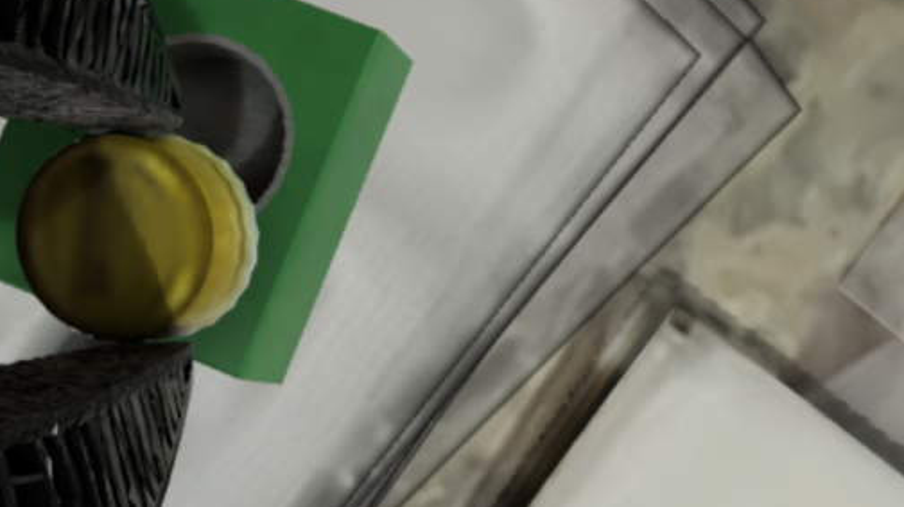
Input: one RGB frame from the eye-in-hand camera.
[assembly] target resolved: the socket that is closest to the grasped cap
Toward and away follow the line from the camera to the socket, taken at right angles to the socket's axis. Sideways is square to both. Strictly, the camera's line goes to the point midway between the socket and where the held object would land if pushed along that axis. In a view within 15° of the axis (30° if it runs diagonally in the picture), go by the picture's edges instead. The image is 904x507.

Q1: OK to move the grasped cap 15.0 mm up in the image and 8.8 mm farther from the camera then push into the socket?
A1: Not yet. Tilt the grasped cap's tail end 8° up in the image and 4° farther from the camera, pivoting on its leading end. Then make that move, and slide it straight in.
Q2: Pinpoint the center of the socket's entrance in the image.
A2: (190, 136)
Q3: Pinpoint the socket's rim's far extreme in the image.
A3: (105, 101)
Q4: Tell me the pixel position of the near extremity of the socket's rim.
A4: (277, 172)
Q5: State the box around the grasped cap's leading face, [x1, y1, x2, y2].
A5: [60, 133, 259, 338]
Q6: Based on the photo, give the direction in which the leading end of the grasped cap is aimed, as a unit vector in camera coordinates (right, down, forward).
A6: [0.08, -0.07, 0.99]
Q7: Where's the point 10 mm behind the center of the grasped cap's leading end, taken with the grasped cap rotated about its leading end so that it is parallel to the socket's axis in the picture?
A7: (126, 225)
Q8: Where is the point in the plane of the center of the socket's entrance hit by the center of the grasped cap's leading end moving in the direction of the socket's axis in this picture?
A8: (202, 250)
